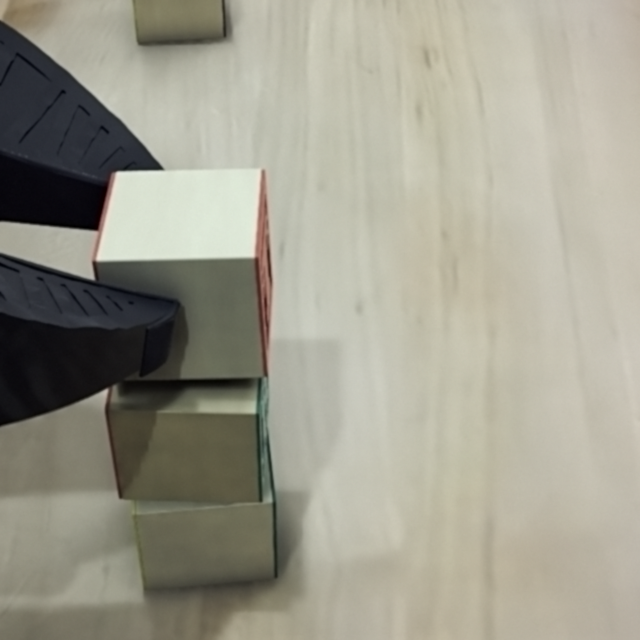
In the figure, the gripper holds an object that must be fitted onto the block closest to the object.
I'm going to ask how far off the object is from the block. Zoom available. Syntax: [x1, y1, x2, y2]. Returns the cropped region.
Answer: [30, 200, 320, 490]
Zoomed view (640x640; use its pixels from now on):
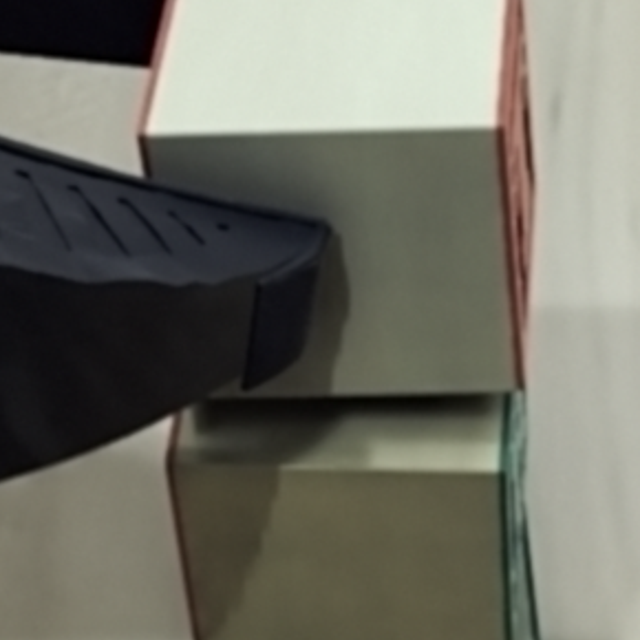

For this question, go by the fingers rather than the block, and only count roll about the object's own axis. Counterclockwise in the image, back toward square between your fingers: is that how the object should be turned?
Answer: Yes

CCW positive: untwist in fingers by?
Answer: +4°

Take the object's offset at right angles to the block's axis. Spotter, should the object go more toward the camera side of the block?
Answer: Yes

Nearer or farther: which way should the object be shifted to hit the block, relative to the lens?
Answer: Nearer

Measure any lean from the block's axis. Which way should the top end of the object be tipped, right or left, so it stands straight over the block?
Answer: It should be tipped right.

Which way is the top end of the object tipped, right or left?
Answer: It's tipped left.

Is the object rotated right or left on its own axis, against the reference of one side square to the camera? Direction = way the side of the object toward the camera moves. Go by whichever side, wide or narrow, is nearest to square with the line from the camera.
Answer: Left

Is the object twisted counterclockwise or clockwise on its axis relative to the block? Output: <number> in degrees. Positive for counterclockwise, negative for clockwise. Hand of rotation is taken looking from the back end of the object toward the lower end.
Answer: 1

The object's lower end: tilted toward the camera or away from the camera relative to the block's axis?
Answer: Toward

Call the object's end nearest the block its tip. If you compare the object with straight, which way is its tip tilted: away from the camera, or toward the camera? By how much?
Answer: Toward the camera, 7 degrees
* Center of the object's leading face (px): (366, 289)
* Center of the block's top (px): (350, 344)
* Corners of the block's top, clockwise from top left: (204, 226), (525, 233), (508, 472), (161, 464)
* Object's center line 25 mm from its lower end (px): (340, 66)
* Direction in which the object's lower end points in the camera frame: [0.03, 0.77, 0.63]
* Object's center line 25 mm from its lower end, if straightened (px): (350, 86)
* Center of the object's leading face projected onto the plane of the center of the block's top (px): (368, 313)
